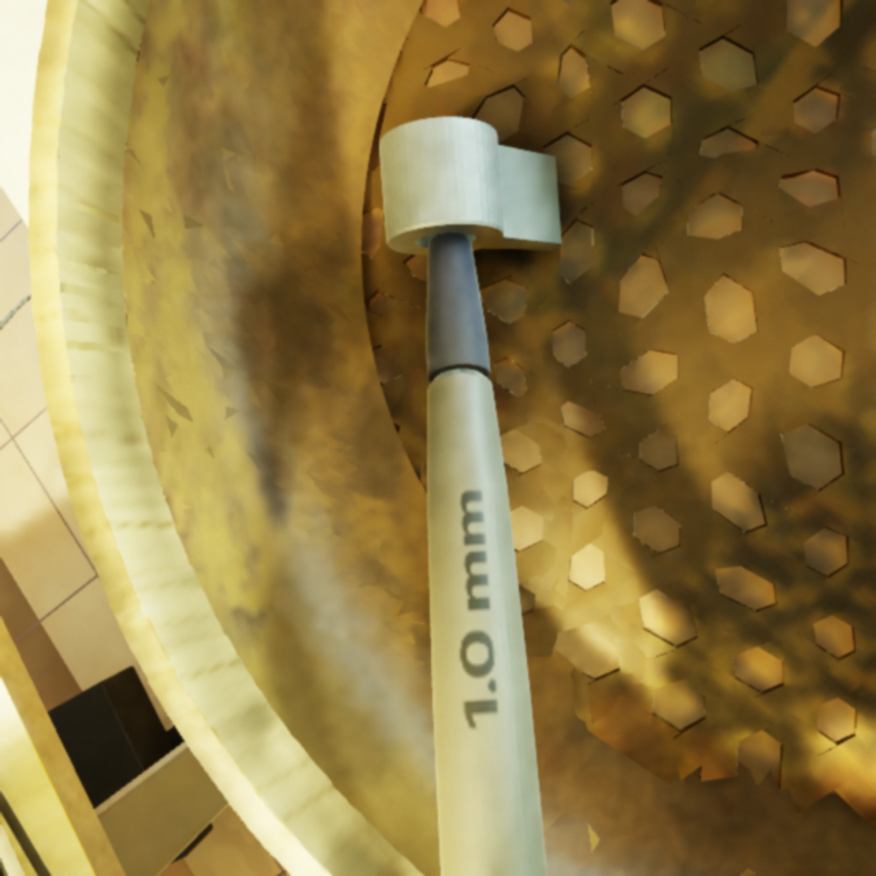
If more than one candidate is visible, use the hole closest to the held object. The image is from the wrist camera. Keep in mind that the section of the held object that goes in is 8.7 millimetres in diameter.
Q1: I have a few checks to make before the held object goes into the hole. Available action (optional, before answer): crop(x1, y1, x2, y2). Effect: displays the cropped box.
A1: crop(300, 180, 540, 420)
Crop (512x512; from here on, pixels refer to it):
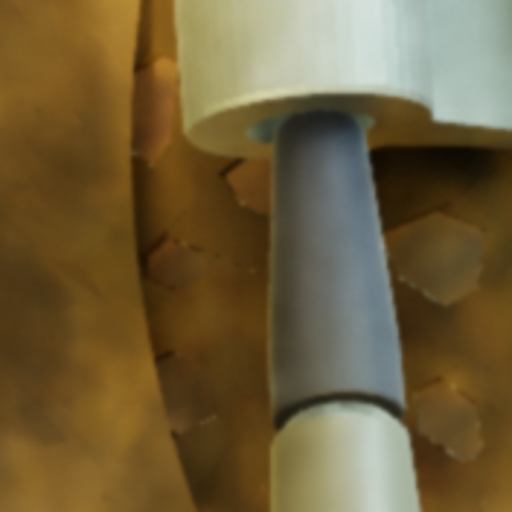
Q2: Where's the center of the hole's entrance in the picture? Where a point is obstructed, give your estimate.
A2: (309, 128)
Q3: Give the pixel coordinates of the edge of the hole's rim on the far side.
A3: (311, 144)
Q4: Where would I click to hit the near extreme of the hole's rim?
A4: (308, 111)
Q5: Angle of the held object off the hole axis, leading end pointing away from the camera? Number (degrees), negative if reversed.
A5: 21
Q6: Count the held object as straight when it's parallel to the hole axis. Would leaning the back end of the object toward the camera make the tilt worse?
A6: Yes
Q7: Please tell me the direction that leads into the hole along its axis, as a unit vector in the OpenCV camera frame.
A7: [-0.08, -1.00, -0.01]
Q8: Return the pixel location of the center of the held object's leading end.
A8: (318, 134)
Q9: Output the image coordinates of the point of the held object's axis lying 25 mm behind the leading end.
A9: (340, 434)
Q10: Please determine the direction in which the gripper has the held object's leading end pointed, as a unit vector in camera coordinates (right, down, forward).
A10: [-0.06, -0.94, 0.34]
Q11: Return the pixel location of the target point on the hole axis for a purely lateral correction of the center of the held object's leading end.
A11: (311, 142)
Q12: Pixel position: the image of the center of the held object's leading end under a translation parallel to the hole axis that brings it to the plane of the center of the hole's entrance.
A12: (317, 119)
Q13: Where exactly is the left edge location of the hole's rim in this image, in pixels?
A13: (245, 134)
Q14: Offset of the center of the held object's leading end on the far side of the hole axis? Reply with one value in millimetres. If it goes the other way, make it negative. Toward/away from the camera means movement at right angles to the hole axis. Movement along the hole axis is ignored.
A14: -2.4
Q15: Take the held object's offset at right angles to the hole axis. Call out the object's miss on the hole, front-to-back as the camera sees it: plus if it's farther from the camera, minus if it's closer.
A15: -2.4 mm
